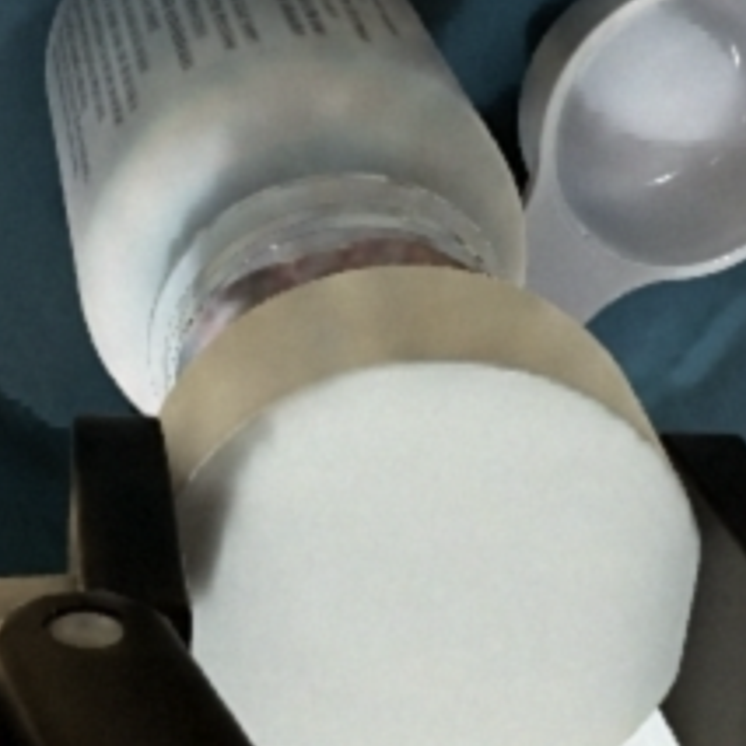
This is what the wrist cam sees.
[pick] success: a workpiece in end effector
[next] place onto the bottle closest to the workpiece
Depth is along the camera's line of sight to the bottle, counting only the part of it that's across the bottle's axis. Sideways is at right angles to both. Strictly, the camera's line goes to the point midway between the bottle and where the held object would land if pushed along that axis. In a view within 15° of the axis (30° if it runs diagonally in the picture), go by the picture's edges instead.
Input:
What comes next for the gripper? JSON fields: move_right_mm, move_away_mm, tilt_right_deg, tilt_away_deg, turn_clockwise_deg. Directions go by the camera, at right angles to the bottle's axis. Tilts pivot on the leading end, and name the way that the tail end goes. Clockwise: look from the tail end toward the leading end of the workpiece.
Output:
{"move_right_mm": -0.1, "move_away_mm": 9.2, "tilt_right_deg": 2, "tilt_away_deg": 6, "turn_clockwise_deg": 0}
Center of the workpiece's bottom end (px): (392, 494)
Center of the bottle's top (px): (354, 397)
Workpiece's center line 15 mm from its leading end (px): (420, 593)
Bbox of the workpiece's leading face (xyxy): [137, 263, 648, 704]
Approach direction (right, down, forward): [-0.06, -0.46, 0.89]
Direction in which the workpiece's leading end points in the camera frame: [0.02, -0.38, 0.92]
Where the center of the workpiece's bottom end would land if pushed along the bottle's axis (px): (329, 325)
